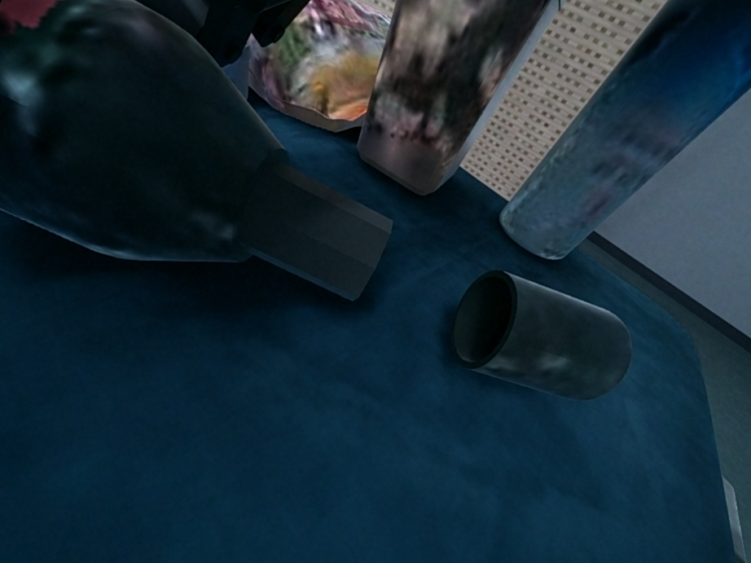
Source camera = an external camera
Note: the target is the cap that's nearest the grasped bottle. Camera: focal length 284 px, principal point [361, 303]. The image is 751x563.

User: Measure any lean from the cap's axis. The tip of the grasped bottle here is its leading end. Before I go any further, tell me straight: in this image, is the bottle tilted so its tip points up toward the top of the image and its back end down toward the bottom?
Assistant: No

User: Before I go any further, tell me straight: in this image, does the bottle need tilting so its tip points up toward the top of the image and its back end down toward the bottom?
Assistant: Yes

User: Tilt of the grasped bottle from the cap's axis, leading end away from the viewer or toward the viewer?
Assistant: toward
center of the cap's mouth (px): [478, 318]
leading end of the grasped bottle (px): [372, 262]
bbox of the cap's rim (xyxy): [454, 276, 511, 362]
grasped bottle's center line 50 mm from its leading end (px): [177, 166]
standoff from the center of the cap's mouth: 32.0 mm
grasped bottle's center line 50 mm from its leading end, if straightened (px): [164, 189]
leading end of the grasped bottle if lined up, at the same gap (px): [366, 280]
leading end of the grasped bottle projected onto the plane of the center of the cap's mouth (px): [483, 301]
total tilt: 7 degrees
